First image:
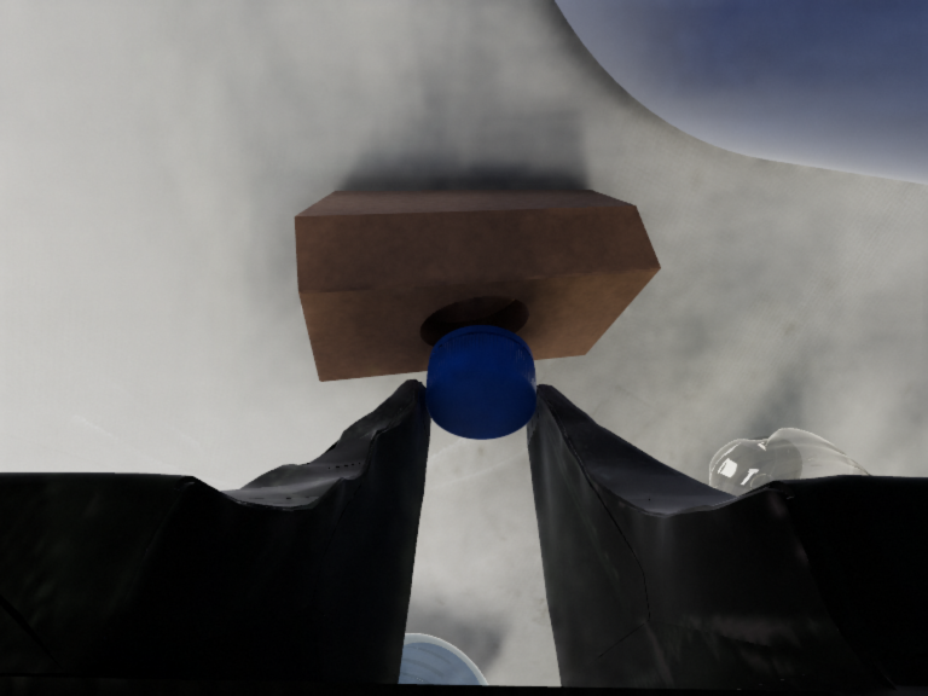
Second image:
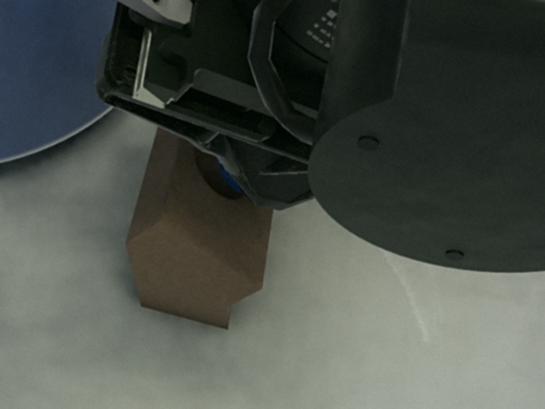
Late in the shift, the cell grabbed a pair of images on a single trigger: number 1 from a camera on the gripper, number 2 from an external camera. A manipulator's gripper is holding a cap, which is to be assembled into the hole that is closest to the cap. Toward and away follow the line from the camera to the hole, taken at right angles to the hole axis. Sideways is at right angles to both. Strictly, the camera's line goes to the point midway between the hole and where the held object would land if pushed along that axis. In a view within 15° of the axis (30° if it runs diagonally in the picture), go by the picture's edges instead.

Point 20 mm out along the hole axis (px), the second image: (257, 142)
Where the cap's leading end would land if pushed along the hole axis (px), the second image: (236, 172)
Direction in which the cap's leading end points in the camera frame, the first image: [0.02, -0.68, 0.73]
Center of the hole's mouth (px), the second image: (223, 165)
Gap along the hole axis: 9 mm
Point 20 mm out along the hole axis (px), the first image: (489, 393)
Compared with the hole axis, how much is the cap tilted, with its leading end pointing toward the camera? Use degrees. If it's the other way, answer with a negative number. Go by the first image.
-24
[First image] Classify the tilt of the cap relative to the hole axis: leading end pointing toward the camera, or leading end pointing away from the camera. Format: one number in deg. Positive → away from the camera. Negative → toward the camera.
24
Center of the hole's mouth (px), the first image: (474, 325)
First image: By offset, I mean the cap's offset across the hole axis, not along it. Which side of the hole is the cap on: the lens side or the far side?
the far side
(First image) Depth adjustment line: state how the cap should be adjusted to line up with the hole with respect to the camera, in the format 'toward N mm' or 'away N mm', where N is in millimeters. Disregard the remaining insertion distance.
toward 7 mm
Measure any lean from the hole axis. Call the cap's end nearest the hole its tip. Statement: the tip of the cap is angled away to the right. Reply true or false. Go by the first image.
true
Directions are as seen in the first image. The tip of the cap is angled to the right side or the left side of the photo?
It is angled to the right side.
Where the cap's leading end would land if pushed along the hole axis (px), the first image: (475, 336)
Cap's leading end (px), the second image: (251, 162)
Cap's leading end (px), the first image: (481, 365)
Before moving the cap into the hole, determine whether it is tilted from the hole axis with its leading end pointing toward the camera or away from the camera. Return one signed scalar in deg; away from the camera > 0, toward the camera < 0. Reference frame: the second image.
23
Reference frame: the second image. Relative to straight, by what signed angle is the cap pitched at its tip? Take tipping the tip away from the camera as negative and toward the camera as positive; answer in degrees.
-23°
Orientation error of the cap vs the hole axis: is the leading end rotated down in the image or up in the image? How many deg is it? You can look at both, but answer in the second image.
10 degrees down
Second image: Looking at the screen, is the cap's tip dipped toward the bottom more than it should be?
Yes
